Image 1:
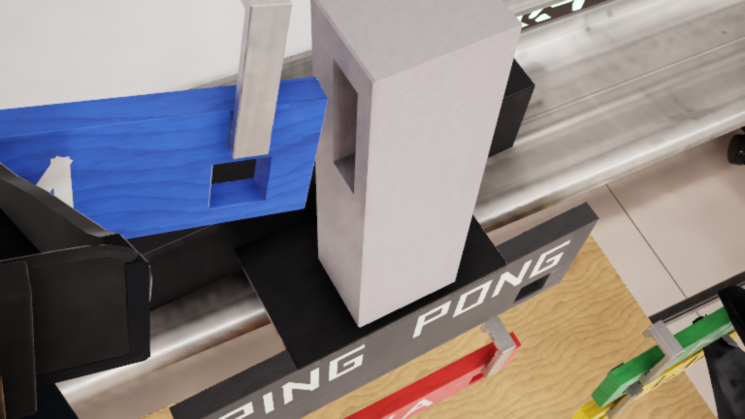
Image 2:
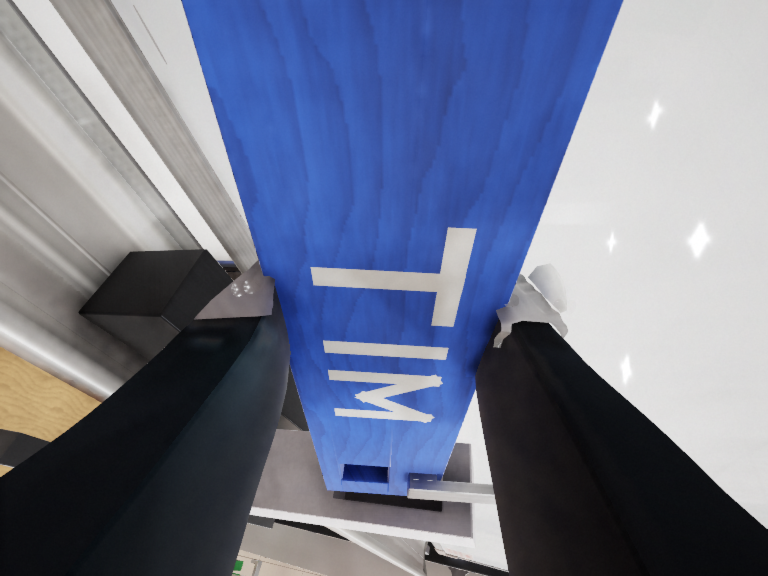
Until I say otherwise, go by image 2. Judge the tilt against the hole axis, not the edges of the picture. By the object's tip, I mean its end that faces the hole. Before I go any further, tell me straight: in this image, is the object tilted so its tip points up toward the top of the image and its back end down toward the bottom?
No
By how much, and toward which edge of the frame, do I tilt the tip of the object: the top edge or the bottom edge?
6° toward the top edge
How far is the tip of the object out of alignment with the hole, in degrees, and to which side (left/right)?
13 degrees, left
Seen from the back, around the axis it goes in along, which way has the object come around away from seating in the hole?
Counterclockwise
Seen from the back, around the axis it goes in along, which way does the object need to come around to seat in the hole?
Clockwise
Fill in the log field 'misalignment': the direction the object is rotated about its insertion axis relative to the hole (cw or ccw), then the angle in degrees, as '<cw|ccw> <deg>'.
ccw 5
